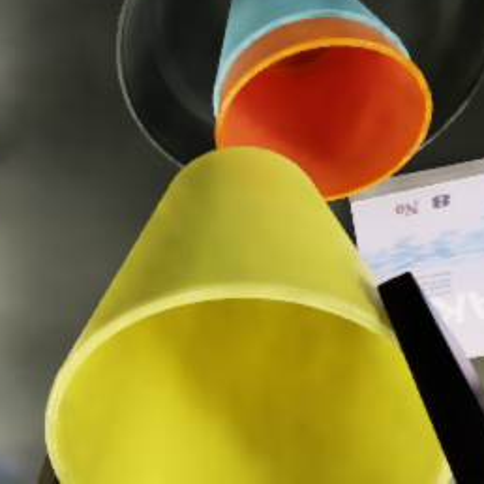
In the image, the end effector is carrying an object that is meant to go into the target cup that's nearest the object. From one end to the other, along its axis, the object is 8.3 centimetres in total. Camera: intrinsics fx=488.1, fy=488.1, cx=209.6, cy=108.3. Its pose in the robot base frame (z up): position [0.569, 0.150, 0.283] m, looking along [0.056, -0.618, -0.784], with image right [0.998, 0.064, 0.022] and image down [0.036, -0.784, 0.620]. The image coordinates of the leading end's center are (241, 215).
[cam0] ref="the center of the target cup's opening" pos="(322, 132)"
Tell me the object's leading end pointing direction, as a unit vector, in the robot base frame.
[0.09, -0.31, -0.95]

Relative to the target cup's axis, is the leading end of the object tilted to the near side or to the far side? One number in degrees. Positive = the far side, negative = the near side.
19

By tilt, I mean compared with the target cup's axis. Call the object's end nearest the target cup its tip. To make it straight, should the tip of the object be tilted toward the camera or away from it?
The tip should be tilted 19° toward the camera.

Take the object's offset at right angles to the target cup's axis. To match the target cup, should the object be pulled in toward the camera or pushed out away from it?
Pulled in

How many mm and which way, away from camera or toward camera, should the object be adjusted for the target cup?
11.1 mm toward the camera.

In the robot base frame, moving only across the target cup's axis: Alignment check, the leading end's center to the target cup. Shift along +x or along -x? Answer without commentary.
+x

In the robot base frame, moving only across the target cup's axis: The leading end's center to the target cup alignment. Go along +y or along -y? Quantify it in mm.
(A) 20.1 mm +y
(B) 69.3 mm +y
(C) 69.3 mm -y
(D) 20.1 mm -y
A

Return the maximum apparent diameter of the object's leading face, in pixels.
156 px

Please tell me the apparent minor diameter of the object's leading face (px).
135 px

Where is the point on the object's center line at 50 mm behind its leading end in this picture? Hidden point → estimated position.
(244, 323)

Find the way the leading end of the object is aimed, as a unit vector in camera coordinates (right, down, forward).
[0.05, -0.34, 0.94]

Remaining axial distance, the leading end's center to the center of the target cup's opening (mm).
22.6 mm

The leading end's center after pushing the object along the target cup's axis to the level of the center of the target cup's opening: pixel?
(237, 169)
